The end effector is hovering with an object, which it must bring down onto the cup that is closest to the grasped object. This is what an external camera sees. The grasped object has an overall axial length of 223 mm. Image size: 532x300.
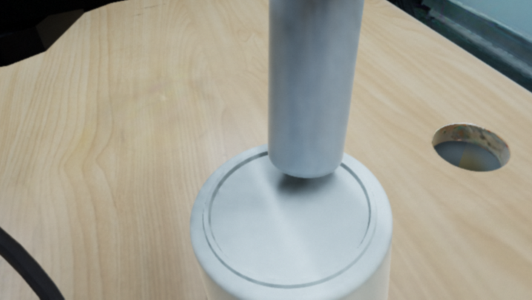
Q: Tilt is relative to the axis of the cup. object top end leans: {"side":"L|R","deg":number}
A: {"side":"R","deg":5.3}

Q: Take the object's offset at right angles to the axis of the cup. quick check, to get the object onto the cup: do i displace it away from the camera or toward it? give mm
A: toward the camera, 12 mm

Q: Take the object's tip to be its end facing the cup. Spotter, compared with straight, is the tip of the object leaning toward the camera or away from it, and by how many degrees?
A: Toward the camera, 9.2°

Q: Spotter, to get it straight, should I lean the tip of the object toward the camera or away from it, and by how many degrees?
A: Away from the camera, 9.2°

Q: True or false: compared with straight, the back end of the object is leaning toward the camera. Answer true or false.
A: false

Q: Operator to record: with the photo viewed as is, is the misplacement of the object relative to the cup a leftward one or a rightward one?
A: Rightward
